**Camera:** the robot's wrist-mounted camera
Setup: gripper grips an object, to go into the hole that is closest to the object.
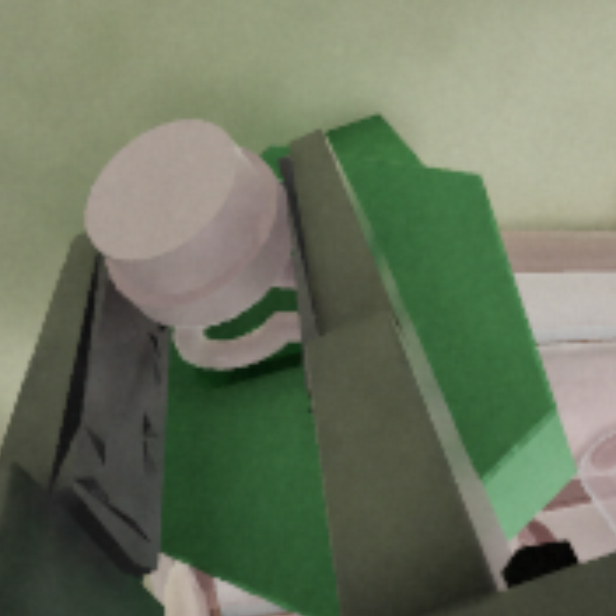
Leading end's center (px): (296, 343)
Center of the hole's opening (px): (296, 340)
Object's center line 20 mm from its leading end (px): (236, 274)
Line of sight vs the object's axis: 34.7°
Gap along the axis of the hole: 3 mm
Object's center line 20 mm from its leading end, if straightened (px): (240, 283)
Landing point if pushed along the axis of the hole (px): (302, 350)
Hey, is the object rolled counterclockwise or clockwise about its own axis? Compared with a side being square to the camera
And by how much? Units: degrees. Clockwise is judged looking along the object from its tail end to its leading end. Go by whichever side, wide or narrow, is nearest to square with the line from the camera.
30.1° clockwise
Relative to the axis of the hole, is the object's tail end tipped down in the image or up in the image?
Up
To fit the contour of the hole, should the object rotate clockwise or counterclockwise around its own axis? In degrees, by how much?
0.3° clockwise
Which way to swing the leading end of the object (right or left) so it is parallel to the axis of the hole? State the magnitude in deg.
2.0° left
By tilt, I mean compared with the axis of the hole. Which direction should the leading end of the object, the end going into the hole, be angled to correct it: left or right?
left
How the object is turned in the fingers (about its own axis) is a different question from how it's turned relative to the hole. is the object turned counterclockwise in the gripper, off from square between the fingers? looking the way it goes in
no
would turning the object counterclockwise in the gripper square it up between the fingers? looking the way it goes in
yes
